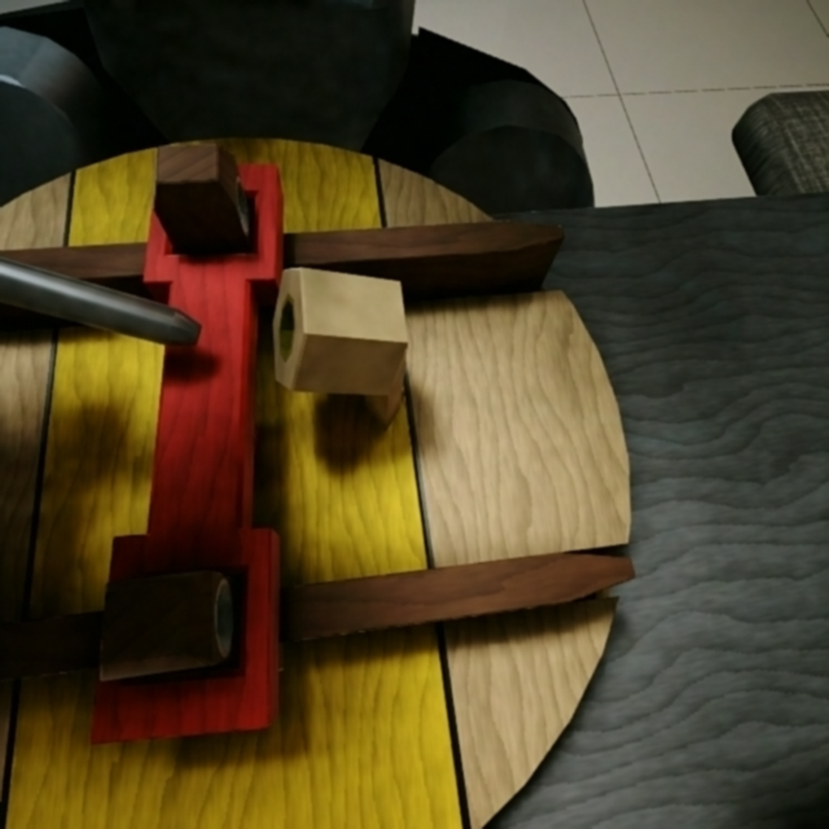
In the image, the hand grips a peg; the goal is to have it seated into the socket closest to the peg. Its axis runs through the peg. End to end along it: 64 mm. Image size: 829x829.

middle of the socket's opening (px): [286, 328]

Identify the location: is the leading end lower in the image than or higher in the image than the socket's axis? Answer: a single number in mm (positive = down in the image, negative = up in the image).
2.8

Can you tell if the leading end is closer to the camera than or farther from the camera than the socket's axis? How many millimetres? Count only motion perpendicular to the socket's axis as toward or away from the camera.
farther, 1.1 mm
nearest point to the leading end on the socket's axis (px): [200, 320]
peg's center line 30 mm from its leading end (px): [21, 285]
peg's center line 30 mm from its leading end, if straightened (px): [11, 319]
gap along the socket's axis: 16.5 mm
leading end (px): [199, 334]
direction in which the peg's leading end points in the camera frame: [0.90, 0.24, 0.36]

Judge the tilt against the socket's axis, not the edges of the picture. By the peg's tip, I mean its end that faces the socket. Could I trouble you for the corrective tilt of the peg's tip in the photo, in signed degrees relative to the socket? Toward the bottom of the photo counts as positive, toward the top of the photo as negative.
-12°
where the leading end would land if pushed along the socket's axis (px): [284, 341]
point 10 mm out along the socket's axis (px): [236, 323]

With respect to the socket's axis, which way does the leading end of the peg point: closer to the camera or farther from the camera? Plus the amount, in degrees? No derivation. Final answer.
closer, 7°

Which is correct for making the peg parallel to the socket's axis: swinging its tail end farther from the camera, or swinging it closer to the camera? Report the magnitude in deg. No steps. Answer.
closer, 7°
